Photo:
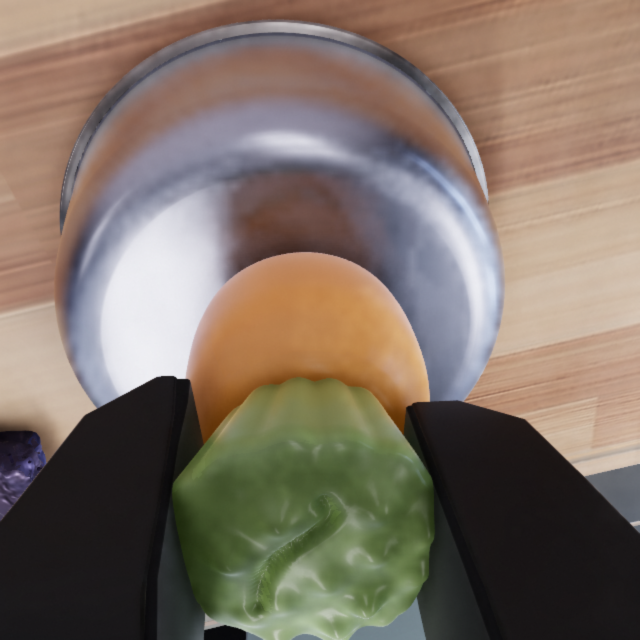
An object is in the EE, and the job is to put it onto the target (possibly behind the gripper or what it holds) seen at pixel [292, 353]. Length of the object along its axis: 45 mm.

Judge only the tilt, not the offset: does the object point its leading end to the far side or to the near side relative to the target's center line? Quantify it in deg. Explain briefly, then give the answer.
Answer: If it were straight, the object would be seen about 36° from end-on
It's seen about 32° from end-on
Its tail end leans 36 - 32 = 4° to the near side, so its leading end points to the far side
So: 4° to the far side
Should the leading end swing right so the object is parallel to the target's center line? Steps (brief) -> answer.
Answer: Leading end at (305, 349)
30 mm back along its center line: (310, 475)
If it were straight, that would be at (323, 486)
The difference has a component of 11.8 px left
At about 7.95 px/mm, that's 11.8 / 7.95 = 1.5 mm
Its tail end leans asin(1.5 / 30) = 3° that way, so its leading end points right
So: no
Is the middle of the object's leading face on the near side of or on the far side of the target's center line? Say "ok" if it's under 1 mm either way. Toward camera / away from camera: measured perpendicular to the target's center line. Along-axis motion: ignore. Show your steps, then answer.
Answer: Leading end at (305, 349), target at (292, 353)
Gap along the axis ≈ 13.4 mm
Pushed straight on, it lands at (299, 310)
Its miss has a component of 41.3 px to the near side
Scale that way ≈ 4.04 px/mm
Offset = 41.3 / 4.04 = 10.2 mm
So: near side
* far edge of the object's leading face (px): (312, 430)
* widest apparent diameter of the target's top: 416 px
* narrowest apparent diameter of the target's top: 345 px
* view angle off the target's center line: 36°
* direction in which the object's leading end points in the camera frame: [-0.05, -0.47, 0.88]
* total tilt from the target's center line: 5°
